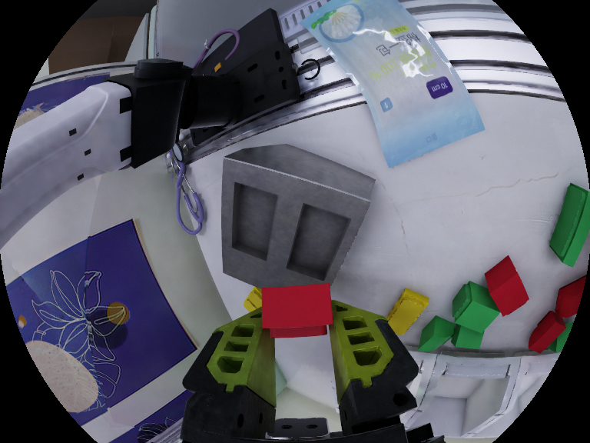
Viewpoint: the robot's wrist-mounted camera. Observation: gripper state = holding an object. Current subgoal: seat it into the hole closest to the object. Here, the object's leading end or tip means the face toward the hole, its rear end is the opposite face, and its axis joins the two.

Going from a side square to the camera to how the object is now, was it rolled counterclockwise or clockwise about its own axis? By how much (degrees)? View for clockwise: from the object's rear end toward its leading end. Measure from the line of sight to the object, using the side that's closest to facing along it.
Counterclockwise, 3°

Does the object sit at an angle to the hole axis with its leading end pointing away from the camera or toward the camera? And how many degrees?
Toward, 28°

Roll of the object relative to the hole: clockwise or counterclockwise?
Counterclockwise

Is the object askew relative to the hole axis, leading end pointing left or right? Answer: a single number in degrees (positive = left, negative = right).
+22

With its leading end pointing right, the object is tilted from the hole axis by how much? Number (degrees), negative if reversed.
-22
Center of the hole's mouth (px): (314, 247)
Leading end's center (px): (299, 296)
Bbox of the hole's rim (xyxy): [285, 202, 351, 281]
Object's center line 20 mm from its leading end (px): (301, 328)
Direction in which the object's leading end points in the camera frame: [-0.06, -0.87, 0.49]
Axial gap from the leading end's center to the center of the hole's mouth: 51 mm
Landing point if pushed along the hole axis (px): (315, 247)
